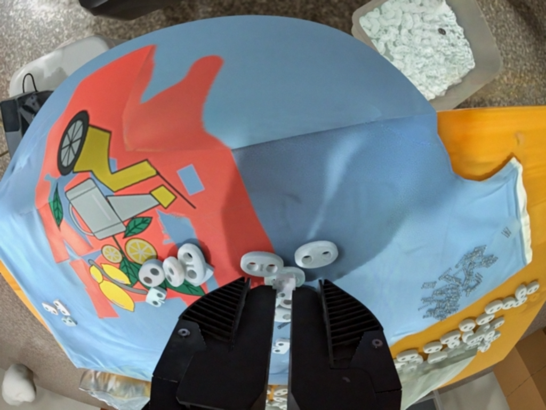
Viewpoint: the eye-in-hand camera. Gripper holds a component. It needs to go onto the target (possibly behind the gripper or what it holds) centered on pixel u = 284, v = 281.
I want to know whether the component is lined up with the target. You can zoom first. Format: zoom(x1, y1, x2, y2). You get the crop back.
zoom(240, 250, 340, 350)
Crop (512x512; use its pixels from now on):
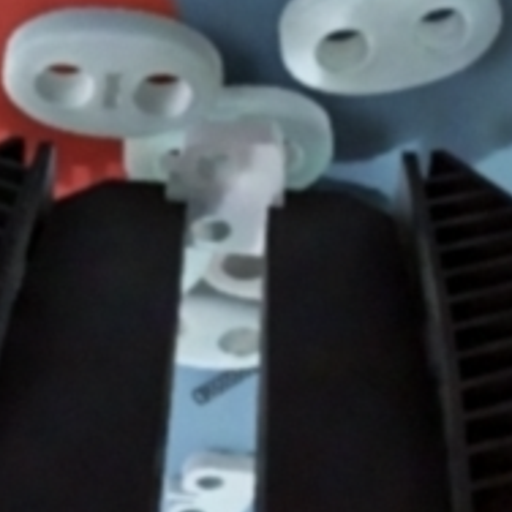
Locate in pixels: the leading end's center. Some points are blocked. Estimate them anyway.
x=225, y=178
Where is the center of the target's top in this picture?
x=228, y=163
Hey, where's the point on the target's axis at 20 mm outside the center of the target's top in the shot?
x=236, y=307
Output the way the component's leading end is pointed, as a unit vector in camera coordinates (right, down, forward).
[0.07, -0.52, 0.85]
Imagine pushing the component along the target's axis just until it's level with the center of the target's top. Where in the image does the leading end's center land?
x=225, y=165
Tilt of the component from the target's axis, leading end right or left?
Right
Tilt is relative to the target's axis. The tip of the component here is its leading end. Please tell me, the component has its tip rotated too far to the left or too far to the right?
Too far to the right.
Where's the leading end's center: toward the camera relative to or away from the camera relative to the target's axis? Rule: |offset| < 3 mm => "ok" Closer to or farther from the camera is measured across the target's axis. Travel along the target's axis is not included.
ok
